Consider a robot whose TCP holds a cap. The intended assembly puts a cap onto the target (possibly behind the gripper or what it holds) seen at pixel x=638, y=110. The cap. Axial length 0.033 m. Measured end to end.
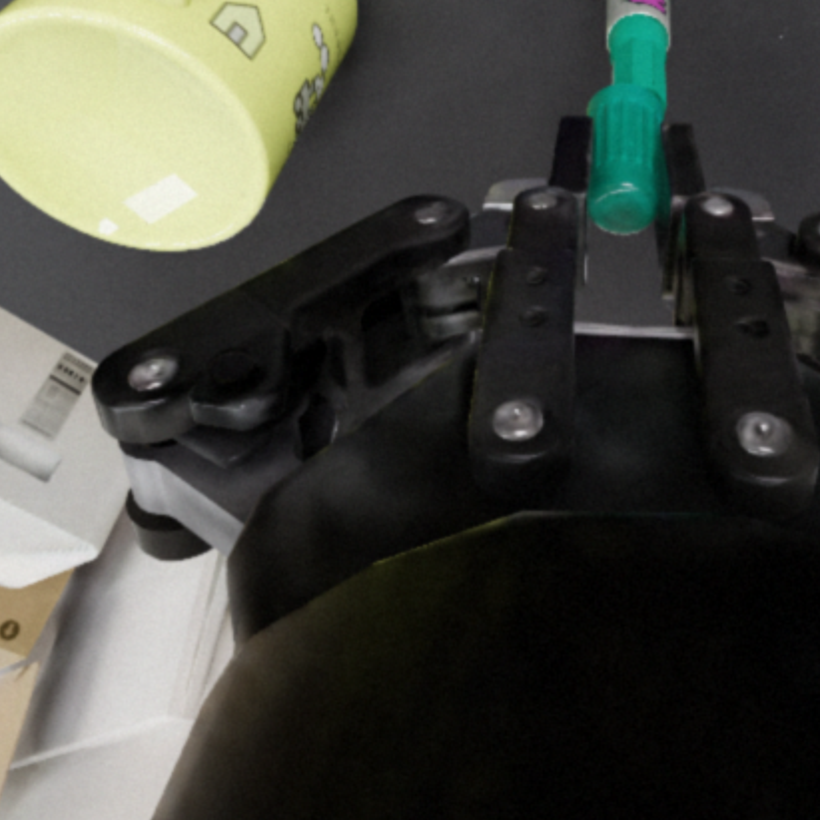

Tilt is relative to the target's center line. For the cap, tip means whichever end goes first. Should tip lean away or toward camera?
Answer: away
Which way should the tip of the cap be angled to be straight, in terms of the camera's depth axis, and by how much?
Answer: Away from the camera, 2°
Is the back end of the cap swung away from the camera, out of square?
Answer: Yes
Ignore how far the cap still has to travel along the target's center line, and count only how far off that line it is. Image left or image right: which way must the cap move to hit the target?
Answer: Image right
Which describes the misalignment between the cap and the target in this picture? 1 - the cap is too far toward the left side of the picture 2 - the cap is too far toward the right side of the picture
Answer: 1
